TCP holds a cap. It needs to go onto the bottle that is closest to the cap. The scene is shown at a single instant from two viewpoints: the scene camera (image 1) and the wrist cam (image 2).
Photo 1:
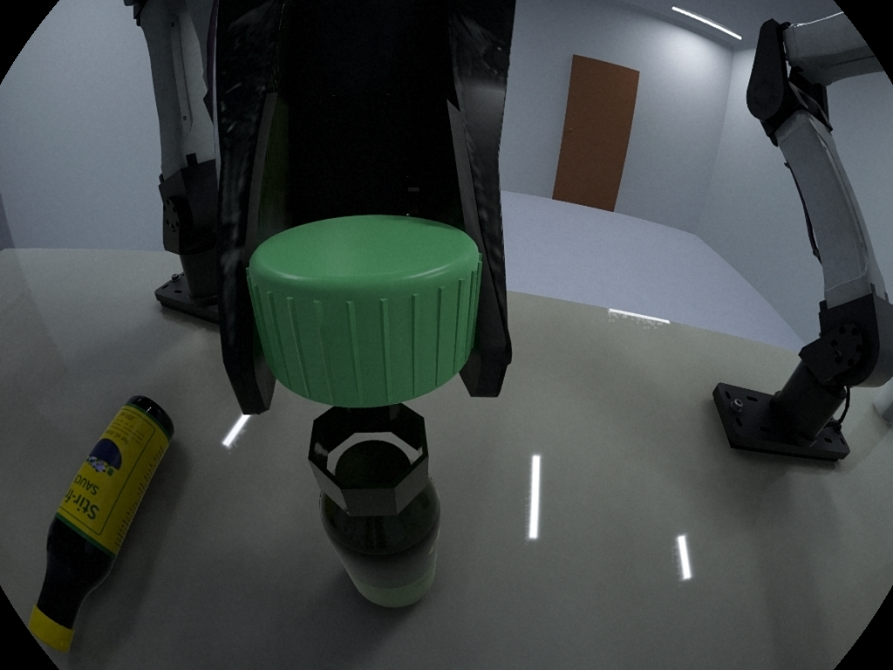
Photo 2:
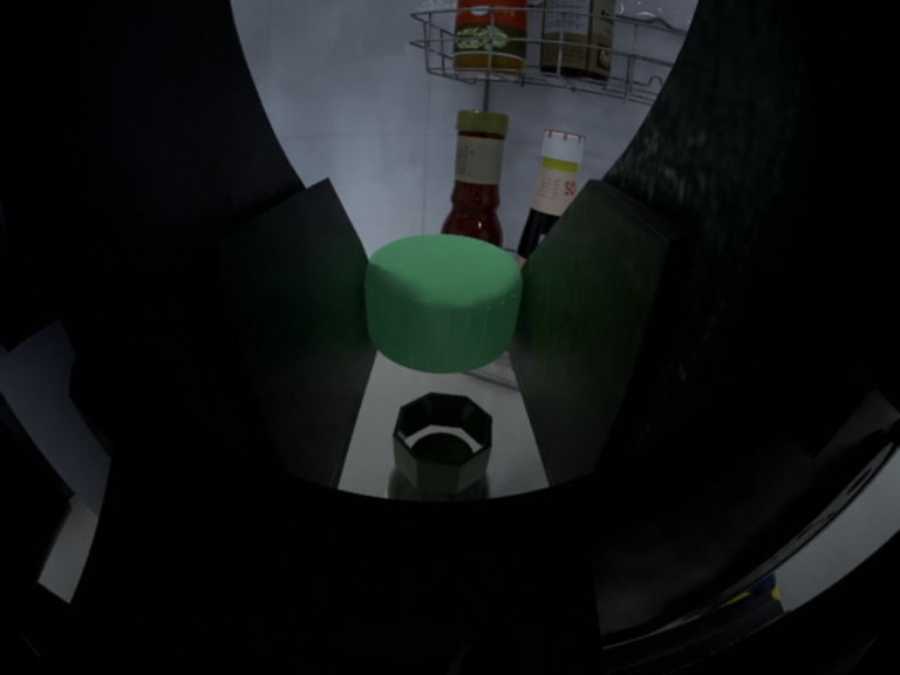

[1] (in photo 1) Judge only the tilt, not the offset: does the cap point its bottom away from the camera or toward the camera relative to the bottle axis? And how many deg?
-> Toward, 4 degrees
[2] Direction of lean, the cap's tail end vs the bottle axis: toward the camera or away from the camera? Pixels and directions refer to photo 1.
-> Away
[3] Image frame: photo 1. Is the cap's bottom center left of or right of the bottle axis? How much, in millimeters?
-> Right, 2.6 mm
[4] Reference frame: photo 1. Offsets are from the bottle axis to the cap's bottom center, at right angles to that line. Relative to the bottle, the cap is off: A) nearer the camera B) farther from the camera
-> A
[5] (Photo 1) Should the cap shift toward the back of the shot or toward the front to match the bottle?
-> Toward the back
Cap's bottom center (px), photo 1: (368, 337)
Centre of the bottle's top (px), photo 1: (367, 438)
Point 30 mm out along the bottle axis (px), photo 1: (354, 341)
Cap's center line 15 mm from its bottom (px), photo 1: (363, 256)
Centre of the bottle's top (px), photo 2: (444, 425)
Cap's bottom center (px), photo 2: (440, 324)
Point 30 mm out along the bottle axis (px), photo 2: (450, 344)
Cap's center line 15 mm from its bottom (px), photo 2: (443, 272)
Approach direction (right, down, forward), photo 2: [-0.06, 0.83, 0.55]
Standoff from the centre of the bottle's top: 33.3 mm
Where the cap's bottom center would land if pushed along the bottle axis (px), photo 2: (435, 417)
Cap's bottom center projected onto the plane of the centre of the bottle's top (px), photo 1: (379, 448)
